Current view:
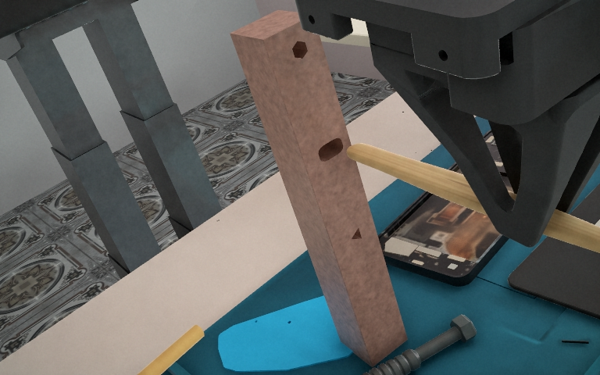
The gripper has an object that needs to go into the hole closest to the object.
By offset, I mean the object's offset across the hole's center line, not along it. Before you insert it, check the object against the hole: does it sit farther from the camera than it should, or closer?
Farther
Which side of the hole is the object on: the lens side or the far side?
the far side
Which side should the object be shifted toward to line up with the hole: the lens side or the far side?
the lens side
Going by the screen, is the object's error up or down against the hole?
The error is up on the screen.
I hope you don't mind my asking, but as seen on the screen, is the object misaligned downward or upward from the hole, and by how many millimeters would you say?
Upward, 3.7 mm
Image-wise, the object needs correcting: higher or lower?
Lower
